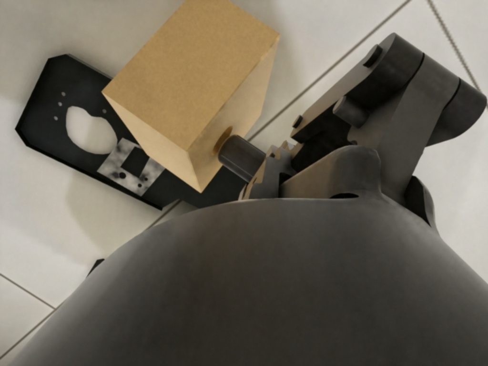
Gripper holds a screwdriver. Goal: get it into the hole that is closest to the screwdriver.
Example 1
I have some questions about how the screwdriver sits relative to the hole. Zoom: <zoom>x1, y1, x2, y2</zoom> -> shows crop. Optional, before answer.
<zoom>180, 90, 280, 190</zoom>
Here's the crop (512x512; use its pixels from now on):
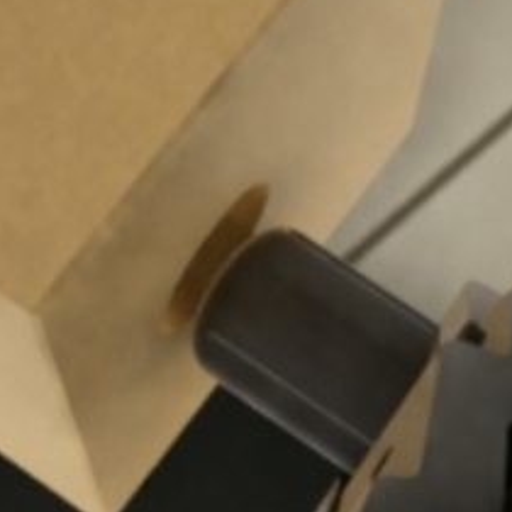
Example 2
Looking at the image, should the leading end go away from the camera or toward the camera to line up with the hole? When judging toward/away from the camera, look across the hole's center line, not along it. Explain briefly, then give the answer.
Leading end at (225, 284), hole at (215, 259)
Gap along the axis ≈ 1.3 mm
Pushed straight in, it lands at (215, 276)
Its miss has a component of 9.6 px away from the camera
Scale that way ≈ 2.01 px/mm
Offset = 9.6 / 2.01 = 4.8 mm
=> toward
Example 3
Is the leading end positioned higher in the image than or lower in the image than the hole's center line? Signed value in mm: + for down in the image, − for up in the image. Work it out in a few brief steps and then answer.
Leading end at (225, 284), hole at (215, 259)
Gap along the axis ≈ 1.3 mm
Pushed straight in, it lands at (215, 276)
Its miss has a component of 14.9 px down in the image
Scale that way ≈ 9.58 px/mm
Offset = 14.9 / 9.58 = 1.6 mm
=> 1.6
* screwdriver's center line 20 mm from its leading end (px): (380, 389)
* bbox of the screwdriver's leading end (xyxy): [180, 219, 270, 347]
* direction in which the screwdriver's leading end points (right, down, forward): [-0.82, -0.57, 0.11]
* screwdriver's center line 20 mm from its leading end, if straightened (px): (380, 391)
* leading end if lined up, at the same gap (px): (226, 266)
